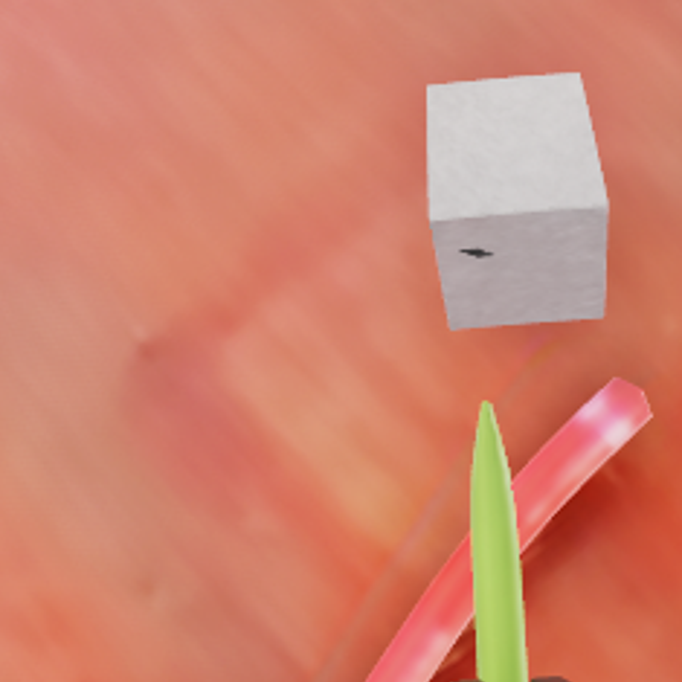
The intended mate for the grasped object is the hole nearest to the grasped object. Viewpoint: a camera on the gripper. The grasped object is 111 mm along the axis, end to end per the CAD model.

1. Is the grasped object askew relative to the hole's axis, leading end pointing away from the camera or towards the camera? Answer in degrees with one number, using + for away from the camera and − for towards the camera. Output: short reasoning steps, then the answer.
If it were straight, the grasped object would be seen about 56° from end-on
It's seen about 55° from end-on
Its tail end leans 56 - 55 = 1° towards the camera, so its leading end points away from the camera
Answer: 1
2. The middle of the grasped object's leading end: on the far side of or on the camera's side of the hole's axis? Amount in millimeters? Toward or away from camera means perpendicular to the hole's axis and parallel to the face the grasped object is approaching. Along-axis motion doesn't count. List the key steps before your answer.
Leading end at (486, 401), hole at (478, 253)
Gap along the axis ≈ 29.2 mm
Pushed straight in, it lands at (477, 261)
Its miss has a component of 8.6 px away from the camera
Scale that way ≈ 4.02 px/mm
Offset = 8.6 / 4.02 = 2.1 mm
Answer: 2.1 mm to the far side
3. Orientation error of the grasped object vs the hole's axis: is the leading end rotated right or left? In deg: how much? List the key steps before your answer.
Leading end at (486, 401)
30 mm back along its center line: (497, 583)
If it were straight, that would be at (495, 584)
The difference has a component of 2.0 px right
At about 7.36 px/mm, that's 2.0 / 7.36 = 0.3 mm
Its tail end leans asin(0.3 / 30) = 1° that way, so its leading end points left
Answer: 1 degree left
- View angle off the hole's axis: 46 degrees
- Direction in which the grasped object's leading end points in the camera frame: [-0.03, -0.89, 0.46]
